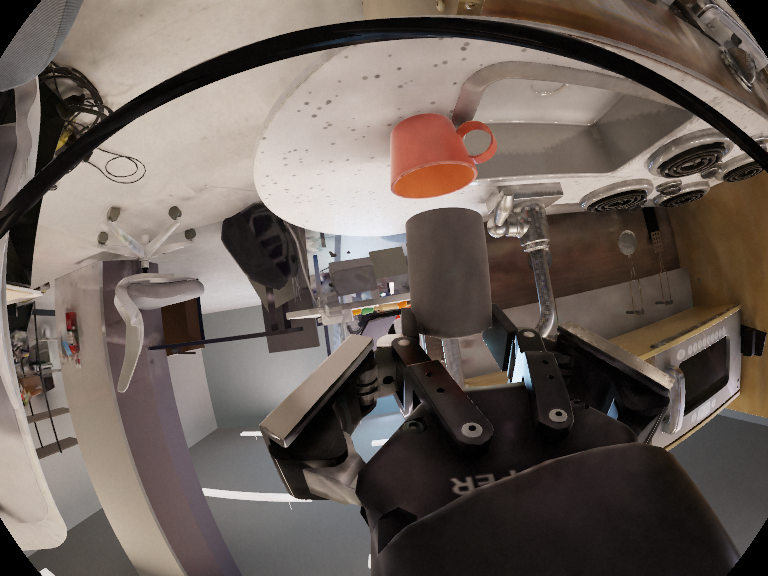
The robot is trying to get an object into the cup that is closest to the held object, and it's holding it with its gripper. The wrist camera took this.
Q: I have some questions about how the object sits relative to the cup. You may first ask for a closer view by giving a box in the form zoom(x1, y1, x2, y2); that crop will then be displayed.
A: zoom(280, 90, 590, 400)
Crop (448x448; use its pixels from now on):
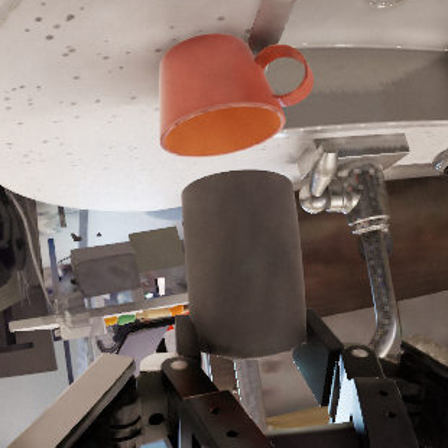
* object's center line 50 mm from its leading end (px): x=248, y=321

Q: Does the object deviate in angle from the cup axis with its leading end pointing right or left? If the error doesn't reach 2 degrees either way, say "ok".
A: right
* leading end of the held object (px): x=236, y=190
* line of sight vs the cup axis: 68 degrees

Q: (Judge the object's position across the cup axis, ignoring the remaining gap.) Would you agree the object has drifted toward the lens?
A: Yes

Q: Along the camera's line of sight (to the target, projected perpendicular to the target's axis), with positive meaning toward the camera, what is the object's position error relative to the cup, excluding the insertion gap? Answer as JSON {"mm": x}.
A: {"mm": 24.6}
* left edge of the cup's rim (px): x=165, y=147

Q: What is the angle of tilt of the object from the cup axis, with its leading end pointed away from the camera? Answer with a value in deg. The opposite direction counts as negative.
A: 5

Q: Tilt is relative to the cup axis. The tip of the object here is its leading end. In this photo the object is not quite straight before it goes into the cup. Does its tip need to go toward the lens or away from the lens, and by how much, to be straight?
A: Toward the lens, 5°
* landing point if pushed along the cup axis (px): x=219, y=111
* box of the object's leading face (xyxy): [180, 168, 292, 207]
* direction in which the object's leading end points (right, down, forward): [-0.05, -0.99, 0.14]
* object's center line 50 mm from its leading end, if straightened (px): x=261, y=320
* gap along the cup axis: 33.7 mm
